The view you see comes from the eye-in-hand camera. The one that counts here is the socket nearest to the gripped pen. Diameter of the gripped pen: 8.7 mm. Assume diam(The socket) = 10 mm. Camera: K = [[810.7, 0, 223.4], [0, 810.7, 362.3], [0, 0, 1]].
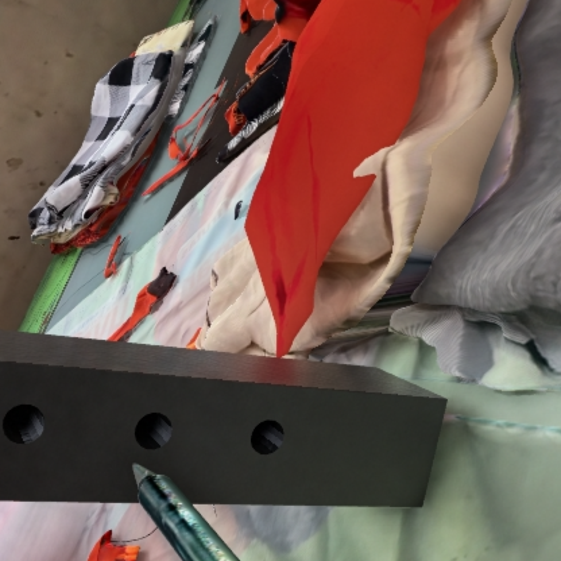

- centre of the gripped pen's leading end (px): (133, 463)
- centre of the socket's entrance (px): (153, 431)
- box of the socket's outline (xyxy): [134, 412, 171, 449]
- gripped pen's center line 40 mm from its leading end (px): (202, 550)
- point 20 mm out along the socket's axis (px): (179, 457)
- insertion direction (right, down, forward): [-0.38, -0.24, 0.89]
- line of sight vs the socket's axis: 26°
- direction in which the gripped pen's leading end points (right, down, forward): [-0.44, -0.33, 0.84]
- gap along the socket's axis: 13.9 mm
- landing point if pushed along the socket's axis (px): (118, 444)

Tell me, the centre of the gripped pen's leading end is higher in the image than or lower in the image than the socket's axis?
lower

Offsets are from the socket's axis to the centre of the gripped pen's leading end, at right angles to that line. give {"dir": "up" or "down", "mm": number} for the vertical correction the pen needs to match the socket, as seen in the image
{"dir": "up", "mm": 2.3}

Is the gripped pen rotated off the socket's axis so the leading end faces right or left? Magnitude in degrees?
left, 4°

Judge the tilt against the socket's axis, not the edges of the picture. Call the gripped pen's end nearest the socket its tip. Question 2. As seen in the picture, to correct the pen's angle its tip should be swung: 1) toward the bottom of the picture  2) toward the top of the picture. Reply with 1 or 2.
1
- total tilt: 7°
